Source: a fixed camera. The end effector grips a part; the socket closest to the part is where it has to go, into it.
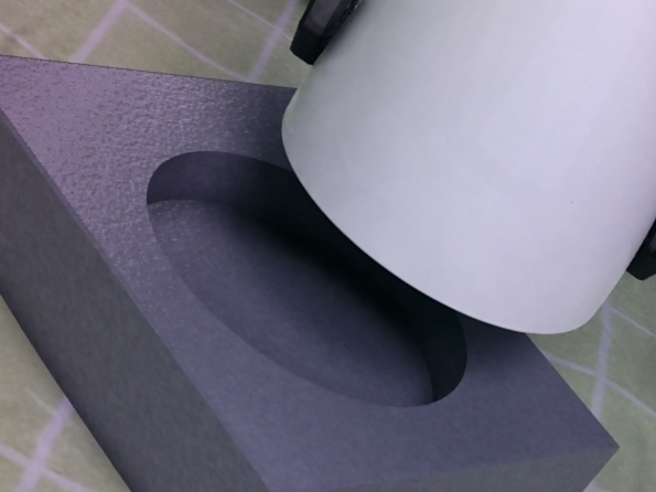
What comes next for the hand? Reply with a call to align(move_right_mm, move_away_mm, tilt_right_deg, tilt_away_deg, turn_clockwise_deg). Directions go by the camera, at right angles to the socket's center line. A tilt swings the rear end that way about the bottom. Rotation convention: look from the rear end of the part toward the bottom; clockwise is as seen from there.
align(-15.0, -8.2, 2, 1, 0)
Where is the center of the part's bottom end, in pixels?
[442, 211]
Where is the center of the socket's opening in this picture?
[312, 273]
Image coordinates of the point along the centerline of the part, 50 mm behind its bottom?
[570, 18]
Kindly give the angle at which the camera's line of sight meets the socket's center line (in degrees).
62 deg
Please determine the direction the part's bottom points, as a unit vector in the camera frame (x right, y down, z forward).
[-0.52, 0.69, 0.50]
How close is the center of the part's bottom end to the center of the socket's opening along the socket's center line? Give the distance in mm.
26 mm
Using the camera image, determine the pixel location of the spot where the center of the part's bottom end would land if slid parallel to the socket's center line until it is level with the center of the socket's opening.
[380, 299]
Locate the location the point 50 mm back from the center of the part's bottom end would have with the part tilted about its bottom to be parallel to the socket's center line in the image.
[576, 20]
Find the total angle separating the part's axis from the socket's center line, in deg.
2 deg
